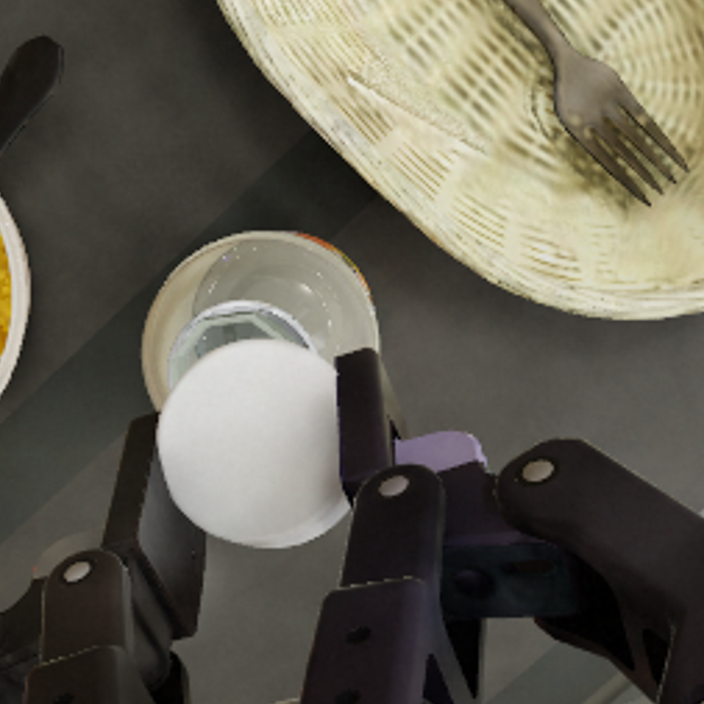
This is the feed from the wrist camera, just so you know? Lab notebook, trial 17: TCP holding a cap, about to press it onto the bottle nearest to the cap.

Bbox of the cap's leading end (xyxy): [176, 353, 371, 548]
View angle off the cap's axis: 13°
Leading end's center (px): (272, 449)
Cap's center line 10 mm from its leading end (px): (260, 441)
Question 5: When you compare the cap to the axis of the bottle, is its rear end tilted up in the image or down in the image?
Up
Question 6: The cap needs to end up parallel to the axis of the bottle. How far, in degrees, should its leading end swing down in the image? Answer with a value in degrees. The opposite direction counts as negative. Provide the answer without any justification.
-19
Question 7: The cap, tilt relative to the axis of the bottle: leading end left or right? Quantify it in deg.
6° right
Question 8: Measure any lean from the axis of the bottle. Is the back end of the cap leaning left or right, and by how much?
Left, 6°
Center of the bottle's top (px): (234, 380)
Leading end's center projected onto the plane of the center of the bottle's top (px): (290, 410)
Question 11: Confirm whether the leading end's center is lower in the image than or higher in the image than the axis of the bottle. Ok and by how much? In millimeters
6 mm lower
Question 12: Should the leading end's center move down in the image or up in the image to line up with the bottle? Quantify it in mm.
6 mm up
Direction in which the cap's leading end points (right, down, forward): [0.19, 0.38, 0.91]
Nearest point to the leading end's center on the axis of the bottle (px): (205, 413)
